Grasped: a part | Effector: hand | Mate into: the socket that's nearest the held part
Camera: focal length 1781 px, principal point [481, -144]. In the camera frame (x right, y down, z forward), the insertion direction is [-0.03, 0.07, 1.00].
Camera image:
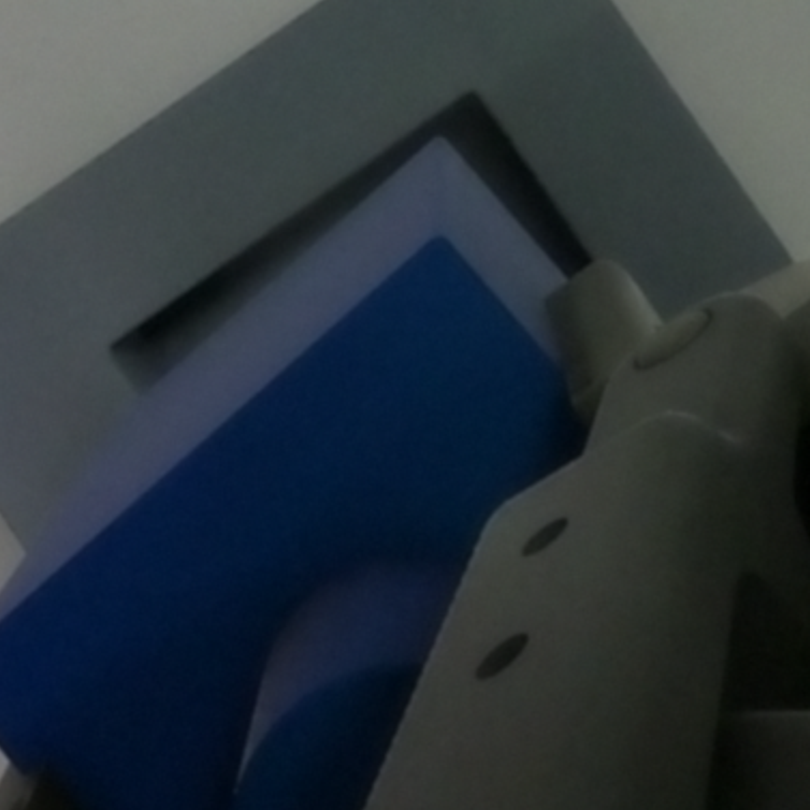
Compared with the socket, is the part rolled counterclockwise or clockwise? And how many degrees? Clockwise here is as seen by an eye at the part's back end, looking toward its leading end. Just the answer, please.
counterclockwise, 6°
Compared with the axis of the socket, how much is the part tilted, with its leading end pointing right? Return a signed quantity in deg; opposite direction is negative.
1
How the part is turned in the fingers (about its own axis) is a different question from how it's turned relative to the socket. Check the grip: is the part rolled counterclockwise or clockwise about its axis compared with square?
counterclockwise
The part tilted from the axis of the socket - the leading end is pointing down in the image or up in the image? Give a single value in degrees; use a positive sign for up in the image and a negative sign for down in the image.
1
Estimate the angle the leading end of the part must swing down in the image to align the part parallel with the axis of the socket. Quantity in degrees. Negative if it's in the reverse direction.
1
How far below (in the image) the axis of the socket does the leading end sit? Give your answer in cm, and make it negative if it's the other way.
-0.02
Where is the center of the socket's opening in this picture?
[418, 401]
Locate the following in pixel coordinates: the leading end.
[419, 431]
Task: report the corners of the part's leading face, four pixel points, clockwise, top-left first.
[122, 412], [440, 132], [715, 449], [399, 735]
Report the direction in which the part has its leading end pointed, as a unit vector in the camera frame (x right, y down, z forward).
[-0.02, 0.06, 1.00]
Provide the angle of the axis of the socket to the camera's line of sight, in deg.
13°
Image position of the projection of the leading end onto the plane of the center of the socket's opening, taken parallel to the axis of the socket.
[419, 399]
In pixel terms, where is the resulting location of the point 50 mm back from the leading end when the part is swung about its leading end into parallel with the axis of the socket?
[419, 589]
